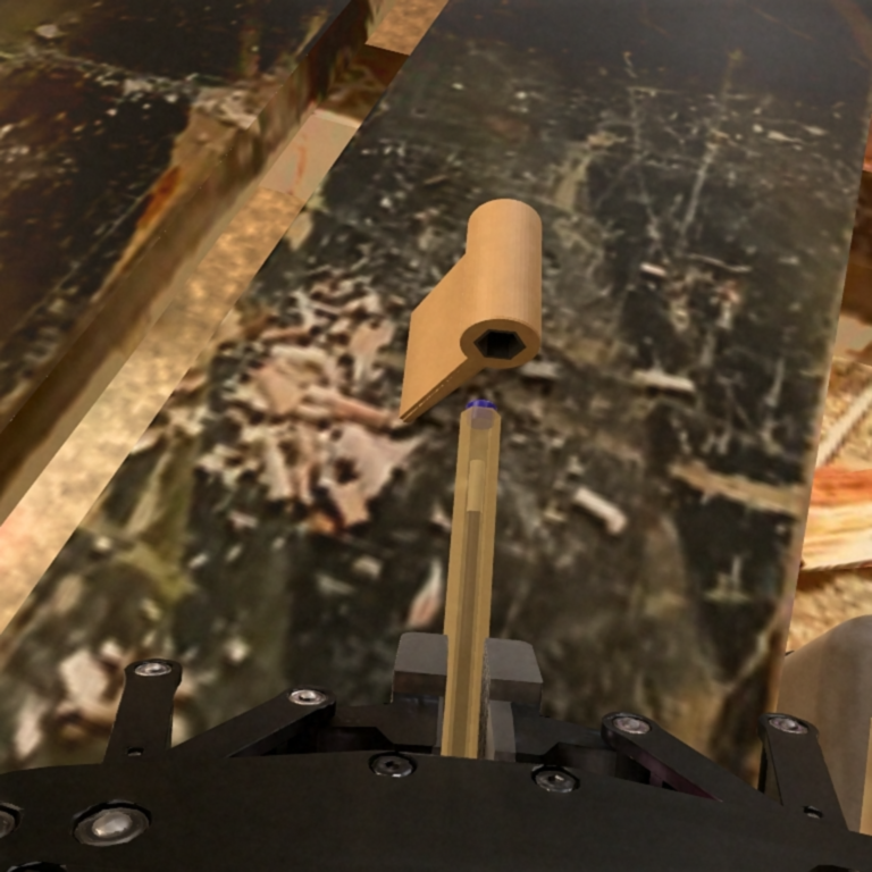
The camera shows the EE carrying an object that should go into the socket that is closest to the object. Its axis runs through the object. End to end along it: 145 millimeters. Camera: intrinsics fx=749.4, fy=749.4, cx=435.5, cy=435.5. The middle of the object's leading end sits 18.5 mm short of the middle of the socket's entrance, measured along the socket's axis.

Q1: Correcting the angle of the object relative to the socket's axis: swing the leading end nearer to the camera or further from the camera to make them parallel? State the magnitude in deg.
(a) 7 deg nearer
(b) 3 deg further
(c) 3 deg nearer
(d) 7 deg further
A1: d
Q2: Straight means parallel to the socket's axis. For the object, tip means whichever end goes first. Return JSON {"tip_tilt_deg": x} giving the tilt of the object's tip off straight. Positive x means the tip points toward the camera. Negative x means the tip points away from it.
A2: {"tip_tilt_deg": 7}
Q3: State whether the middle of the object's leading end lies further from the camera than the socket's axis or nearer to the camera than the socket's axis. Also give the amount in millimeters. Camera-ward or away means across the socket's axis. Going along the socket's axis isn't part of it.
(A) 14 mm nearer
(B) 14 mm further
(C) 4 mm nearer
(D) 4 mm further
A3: C
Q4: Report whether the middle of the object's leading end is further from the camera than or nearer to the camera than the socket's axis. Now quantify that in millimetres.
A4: 4 mm nearer
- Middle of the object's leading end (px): x=481, y=405
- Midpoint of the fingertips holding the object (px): x=461, y=685
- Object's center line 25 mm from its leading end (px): x=473, y=528
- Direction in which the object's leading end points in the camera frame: [0.09, -0.91, 0.41]
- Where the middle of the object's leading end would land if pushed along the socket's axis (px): x=485, y=331
